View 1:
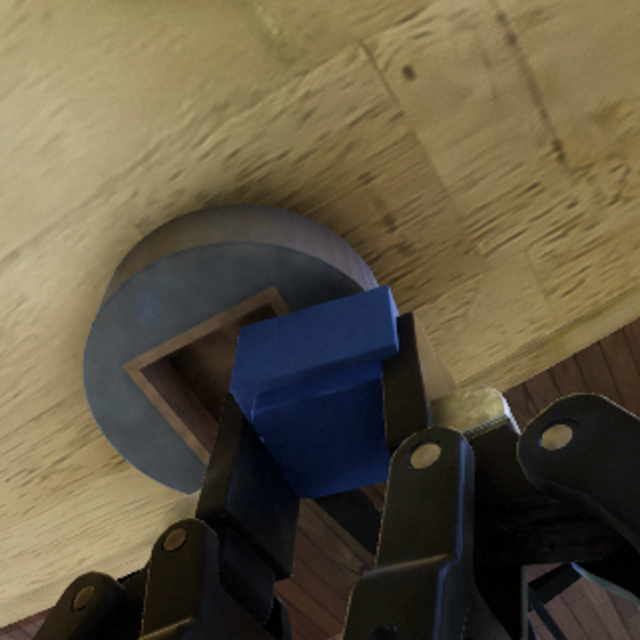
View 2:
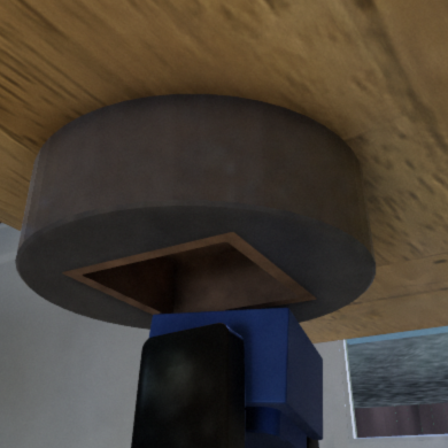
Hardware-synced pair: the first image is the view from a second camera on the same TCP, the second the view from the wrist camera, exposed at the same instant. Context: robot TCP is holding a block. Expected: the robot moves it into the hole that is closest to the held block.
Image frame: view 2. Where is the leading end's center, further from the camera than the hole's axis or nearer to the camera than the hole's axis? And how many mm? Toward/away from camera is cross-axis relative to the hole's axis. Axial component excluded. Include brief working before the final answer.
View 2: leading end at [241, 337], hole at [195, 286]
View 1: leading end at [337, 363], hole at [241, 391]
Let g be the gap along the axis, d the offset away from view 2's camera, and s the offset to the right in view 2
s ≈ 10.2 mm
In view 2 it looks 11.6 mm out along the axis: 0.94 g + 0.34 d - 0.02 s = 11.6
In view 1 it looks 20.0 mm across the axis (right is positive): 1.0 d - 0.06 s = 20.0
Solving: g = 5.1 mm, d = 20.6 mm
Final answer: 20.6 mm further
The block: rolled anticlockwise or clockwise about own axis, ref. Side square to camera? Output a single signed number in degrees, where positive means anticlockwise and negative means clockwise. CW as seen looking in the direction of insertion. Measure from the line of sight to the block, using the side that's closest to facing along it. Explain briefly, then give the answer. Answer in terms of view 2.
Across its leading end, its midline runs from [180, 338] to [307, 335]
Square to the camera, that would run from [175, 330] to [309, 343]
So it's rolled about 21° anticlockwise
Final answer: 21
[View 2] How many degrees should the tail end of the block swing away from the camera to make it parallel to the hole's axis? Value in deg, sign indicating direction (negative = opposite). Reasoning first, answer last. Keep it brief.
If it were straight, the block would be seen about 75° from end-on
It's seen about 70° from end-on
Its tail end leans 75 - 70 = 5° nearer to the camera, so its leading end points further from the camera
Final answer: 5
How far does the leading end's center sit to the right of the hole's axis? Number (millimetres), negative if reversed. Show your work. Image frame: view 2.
Leading end at [241, 337], hole at [195, 286]
Gap along the axis ≈ 5.0 mm
Pushed straight in, it lands at [240, 316]
Its miss has a component of 45.6 px to the right
Scale that way ≈ 4.45 px/mm
Offset = 45.6 / 4.45 = 10.2 mm
Final answer: 10.2
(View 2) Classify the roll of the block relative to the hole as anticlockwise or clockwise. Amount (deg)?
8° clockwise
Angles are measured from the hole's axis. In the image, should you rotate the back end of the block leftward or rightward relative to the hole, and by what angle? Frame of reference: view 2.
Rightward, 5°
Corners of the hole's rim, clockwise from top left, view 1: [139, 369], [268, 302], [341, 410], [220, 466]
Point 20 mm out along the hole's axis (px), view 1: [240, 450]
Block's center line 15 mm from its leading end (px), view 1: [338, 412]
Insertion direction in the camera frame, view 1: [-0.13, -0.49, 0.86]
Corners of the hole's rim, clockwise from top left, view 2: [81, 274], [226, 241], [300, 297], [173, 318]
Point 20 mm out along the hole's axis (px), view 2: [192, 385]
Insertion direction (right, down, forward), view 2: [0.02, -0.88, 0.47]
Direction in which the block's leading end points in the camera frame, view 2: [0.12, -0.83, 0.54]
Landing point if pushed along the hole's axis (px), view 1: [335, 351]
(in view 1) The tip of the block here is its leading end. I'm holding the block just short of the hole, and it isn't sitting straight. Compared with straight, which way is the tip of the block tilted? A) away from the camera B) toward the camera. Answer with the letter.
B
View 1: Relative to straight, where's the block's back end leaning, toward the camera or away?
It's leaning away from the camera.
